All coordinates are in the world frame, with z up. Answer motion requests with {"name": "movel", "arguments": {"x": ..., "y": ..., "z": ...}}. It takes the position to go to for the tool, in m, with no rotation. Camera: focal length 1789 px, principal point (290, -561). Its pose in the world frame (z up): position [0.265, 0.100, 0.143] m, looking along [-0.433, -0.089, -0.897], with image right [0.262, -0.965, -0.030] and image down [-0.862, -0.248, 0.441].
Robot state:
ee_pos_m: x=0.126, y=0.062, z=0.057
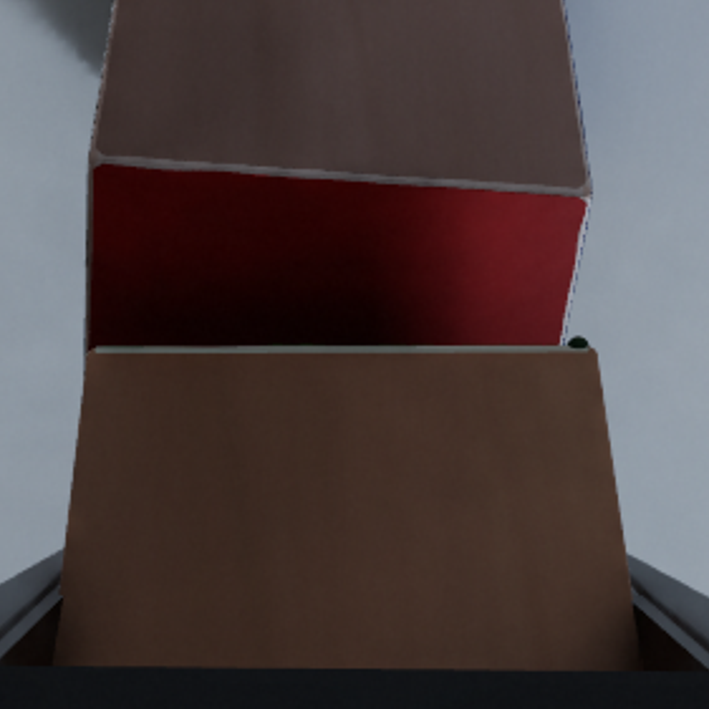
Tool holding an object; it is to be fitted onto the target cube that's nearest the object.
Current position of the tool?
x=0.126, y=0.062, z=0.057
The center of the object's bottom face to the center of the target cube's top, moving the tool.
{"name": "movel", "arguments": {"x": 0.131, "y": 0.065, "z": 0.049}}
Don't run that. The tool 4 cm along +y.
{"name": "movel", "arguments": {"x": 0.126, "y": 0.102, "z": 0.057}}
